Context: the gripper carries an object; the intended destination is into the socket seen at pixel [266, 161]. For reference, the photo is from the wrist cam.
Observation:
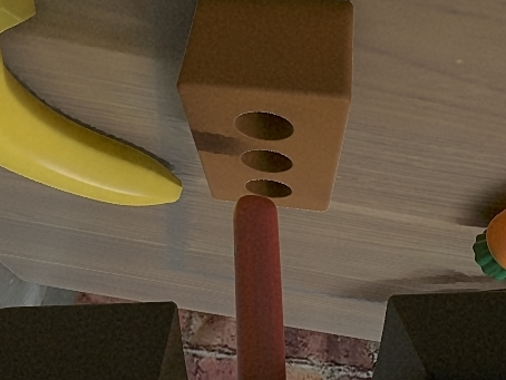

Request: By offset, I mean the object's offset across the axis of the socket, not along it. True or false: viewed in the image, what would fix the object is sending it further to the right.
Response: True

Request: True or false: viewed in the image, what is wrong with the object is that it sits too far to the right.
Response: False

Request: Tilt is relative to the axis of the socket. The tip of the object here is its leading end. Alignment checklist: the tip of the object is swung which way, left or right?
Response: left

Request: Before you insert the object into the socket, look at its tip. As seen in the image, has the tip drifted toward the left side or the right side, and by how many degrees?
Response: The left side, 5 degrees

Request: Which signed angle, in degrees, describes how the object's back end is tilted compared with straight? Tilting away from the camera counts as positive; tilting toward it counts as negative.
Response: -5°

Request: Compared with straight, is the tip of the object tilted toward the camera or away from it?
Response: The tip is tilted 5° away from the camera.

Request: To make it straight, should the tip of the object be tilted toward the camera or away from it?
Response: The tip should be tilted 5° toward the camera.

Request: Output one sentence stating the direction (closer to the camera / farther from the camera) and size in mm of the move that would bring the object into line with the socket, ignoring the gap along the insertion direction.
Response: Move it 10.0 mm farther from the camera.

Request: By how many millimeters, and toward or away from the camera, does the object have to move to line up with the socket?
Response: 10.0 mm away from the camera.

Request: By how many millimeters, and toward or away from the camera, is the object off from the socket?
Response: 10.0 mm toward the camera.
